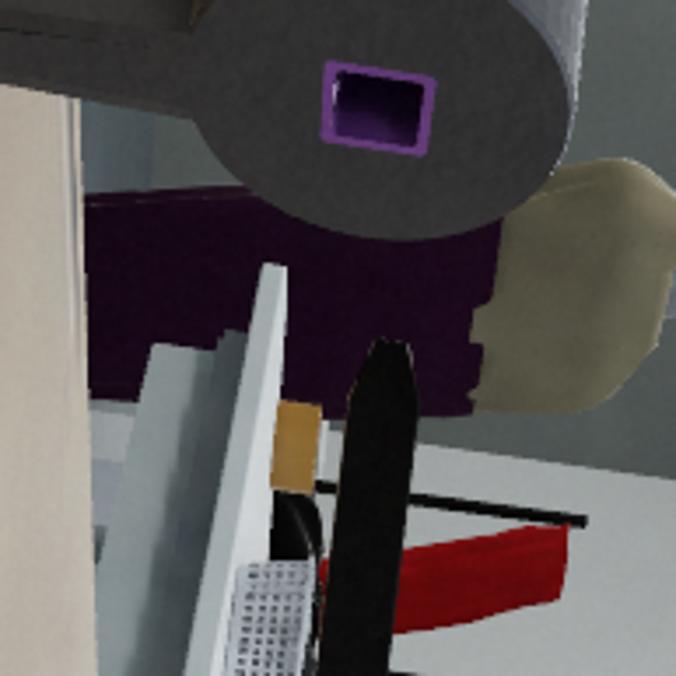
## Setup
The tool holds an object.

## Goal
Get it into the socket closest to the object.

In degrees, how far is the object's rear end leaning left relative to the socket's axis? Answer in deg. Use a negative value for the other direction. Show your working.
Leading end at (391, 347)
20 mm back along its center line: (363, 581)
If it were straight, that would be at (364, 574)
The difference has a component of 0.0 px left
At about 12.01 px/mm, that's 0.0 / 12.01 = 0.0 mm
Its rear end leans asin(0.0 / 20) = 0° that way
Final answer: 0

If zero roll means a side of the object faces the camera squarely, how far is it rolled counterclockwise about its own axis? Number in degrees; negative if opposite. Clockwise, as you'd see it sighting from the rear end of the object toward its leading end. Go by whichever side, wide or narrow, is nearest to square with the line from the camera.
+1

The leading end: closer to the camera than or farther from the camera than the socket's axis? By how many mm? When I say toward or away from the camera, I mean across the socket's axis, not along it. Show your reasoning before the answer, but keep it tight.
Leading end at (391, 347), socket at (376, 110)
Gap along the axis ≈ 22.2 mm
Pushed straight in, it lands at (420, 101)
Its miss has a component of 14.9 px closer to the camera
Scale that way ≈ 8.63 px/mm
Offset = 14.9 / 8.63 = 1.7 mm
Final answer: closer, 1.7 mm

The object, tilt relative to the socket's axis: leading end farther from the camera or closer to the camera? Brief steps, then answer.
Leading end at (391, 347)
20 mm back along its center line: (363, 581)
If it were straight, that would be at (364, 574)
The difference has a component of 8.3 px farther from the camera
At about 5.71 px/mm, that's 8.3 / 5.71 = 1.5 mm
Its rear end leans asin(1.5 / 20) = 4° that way, so its leading end points closer to the camera
Final answer: closer

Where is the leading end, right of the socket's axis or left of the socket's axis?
right

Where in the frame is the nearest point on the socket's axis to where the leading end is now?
(347, 353)
